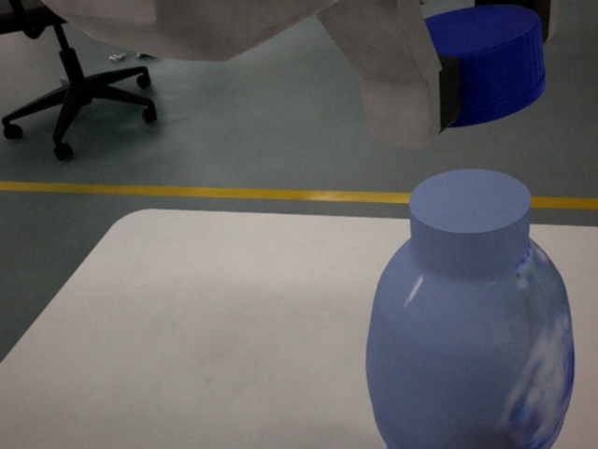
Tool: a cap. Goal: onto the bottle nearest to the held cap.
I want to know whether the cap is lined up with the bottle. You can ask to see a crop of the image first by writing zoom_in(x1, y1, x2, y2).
zoom_in(258, 0, 598, 340)
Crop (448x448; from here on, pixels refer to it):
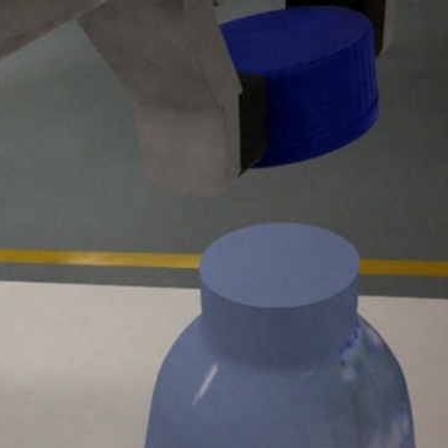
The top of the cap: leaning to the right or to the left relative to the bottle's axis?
Left
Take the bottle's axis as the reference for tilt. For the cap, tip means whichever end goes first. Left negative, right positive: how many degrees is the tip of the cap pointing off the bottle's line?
7°
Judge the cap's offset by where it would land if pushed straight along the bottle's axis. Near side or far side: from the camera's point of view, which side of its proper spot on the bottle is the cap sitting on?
Far side
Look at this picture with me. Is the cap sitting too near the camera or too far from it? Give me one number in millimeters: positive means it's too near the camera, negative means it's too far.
-2.9 mm
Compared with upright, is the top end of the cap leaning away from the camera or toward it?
away
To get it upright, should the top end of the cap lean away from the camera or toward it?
toward
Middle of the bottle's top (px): (277, 261)
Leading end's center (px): (275, 124)
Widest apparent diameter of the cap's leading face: 205 px
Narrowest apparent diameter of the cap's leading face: 78 px
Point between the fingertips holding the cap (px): (277, 120)
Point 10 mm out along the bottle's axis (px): (277, 223)
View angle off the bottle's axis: 56°
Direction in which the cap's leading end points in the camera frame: [0.25, 0.82, 0.51]
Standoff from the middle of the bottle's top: 32.0 mm
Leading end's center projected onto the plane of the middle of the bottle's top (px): (274, 254)
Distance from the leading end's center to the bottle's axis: 3.0 mm
